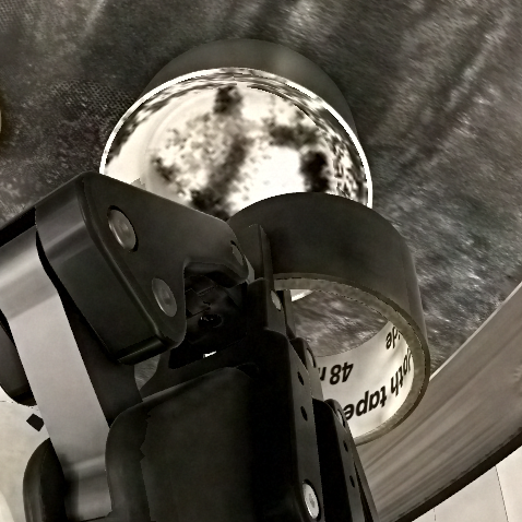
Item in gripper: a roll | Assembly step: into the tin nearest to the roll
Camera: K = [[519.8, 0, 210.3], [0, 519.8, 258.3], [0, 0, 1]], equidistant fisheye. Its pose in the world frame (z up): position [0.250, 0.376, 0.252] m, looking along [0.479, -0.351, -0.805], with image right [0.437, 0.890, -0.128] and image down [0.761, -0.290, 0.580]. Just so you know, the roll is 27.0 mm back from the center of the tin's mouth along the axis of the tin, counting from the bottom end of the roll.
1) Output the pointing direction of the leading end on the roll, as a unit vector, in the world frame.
[0.03, 0.06, -1.00]
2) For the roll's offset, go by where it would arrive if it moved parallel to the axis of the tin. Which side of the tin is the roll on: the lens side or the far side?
the far side
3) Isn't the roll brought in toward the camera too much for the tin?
No
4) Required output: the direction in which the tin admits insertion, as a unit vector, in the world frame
[0.00, 0.00, -1.00]
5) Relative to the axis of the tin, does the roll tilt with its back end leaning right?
No
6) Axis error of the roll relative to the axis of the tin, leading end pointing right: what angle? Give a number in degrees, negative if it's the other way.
4
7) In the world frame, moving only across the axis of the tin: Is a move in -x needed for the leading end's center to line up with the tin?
Yes
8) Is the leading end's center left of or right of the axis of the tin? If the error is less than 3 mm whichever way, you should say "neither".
Right
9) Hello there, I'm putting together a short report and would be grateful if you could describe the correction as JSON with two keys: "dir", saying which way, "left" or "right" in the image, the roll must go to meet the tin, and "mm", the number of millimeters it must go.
{"dir": "left", "mm": 33.1}
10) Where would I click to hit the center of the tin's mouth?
[233, 204]
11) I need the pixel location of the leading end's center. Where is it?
[308, 288]
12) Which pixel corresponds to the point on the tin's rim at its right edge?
[366, 212]
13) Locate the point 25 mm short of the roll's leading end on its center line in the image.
[305, 330]
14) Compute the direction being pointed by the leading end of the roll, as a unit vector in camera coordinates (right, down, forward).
[0.19, -0.57, 0.80]
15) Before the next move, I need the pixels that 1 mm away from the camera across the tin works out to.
2.0
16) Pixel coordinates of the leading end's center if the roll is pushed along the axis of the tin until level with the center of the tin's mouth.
[306, 250]
